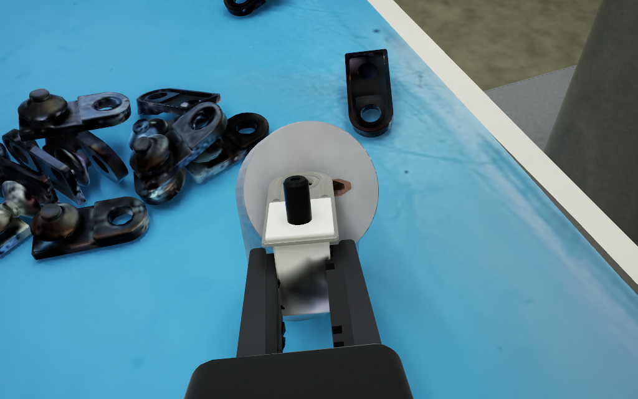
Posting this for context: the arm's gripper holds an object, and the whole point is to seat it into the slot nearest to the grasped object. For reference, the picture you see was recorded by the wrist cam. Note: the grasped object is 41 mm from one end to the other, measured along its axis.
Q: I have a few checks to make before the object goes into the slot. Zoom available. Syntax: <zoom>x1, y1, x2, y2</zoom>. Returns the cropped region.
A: <zoom>170, 40, 390, 260</zoom>
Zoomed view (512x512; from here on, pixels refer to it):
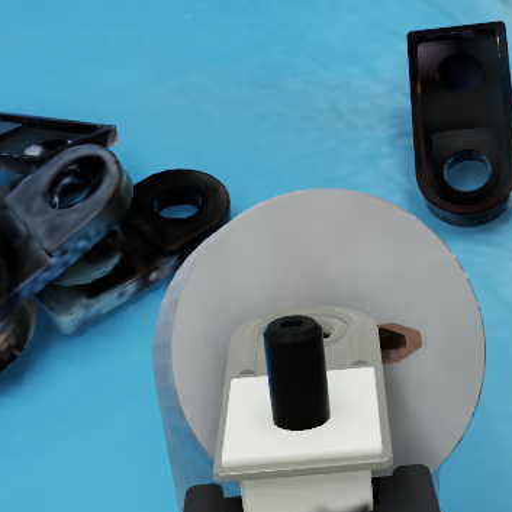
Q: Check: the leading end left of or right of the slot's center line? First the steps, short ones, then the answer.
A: Leading end at (304, 310), slot at (332, 351)
Gap along the axis ≈ 0.6 mm
Pushed straight in, it lands at (303, 310)
Its miss has a component of 28.9 px left
Scale that way ≈ 8.07 px/mm
Offset = 28.9 / 8.07 = 3.6 mm
=> left
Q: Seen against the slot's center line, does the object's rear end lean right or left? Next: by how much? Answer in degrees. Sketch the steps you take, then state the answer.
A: Leading end at (304, 310)
30 mm back along its center line: (303, 420)
If it were straight, that would be at (369, 292)
The difference has a component of 57.9 px left
At about 9.71 px/mm, that's 57.9 / 9.71 = 6.0 mm
Its rear end leans asin(6.0 / 30) = 12° that way, so its leading end points right
=> left, 12°
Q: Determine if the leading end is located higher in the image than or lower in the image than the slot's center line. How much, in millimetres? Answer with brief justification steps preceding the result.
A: Leading end at (304, 310), slot at (332, 351)
Gap along the axis ≈ 0.6 mm
Pushed straight in, it lands at (303, 310)
Its miss has a component of 40.5 px up in the image
Scale that way ≈ 8.27 px/mm
Offset = 40.5 / 8.27 = 4.9 mm
=> higher, 4.9 mm
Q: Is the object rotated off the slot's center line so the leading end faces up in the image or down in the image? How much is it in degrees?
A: up, 25°
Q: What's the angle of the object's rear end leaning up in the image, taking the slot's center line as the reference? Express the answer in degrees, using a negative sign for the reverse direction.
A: -25
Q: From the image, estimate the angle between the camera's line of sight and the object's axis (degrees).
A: 22°
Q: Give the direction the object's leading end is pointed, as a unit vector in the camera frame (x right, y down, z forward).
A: [-0.02, -0.41, 0.91]
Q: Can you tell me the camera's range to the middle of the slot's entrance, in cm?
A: 17.0 cm
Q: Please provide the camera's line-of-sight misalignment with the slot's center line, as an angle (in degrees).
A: 14°
